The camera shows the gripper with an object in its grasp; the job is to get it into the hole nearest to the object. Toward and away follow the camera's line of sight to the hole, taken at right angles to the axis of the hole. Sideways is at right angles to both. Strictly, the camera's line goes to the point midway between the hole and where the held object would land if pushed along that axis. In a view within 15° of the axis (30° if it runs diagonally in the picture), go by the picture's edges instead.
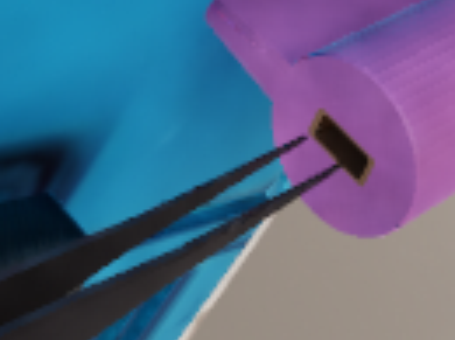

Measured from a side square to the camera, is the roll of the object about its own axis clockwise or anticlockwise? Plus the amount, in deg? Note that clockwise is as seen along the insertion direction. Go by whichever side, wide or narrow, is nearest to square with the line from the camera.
30 degrees anticlockwise
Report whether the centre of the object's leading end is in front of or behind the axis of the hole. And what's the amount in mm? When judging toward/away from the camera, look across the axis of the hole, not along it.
0.5 mm in front
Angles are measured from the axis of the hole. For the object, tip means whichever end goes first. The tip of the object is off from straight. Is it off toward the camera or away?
away
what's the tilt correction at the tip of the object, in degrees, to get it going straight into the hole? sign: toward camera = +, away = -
+5°
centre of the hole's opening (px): [341, 147]
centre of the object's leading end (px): [322, 151]
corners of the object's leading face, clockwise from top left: [304, 133], [343, 164], [340, 169], [301, 139]
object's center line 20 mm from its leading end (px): [195, 225]
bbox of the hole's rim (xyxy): [313, 113, 370, 181]
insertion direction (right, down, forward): [0.69, -0.19, 0.70]
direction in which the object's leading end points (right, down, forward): [0.62, -0.17, 0.76]
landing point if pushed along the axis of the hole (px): [341, 141]
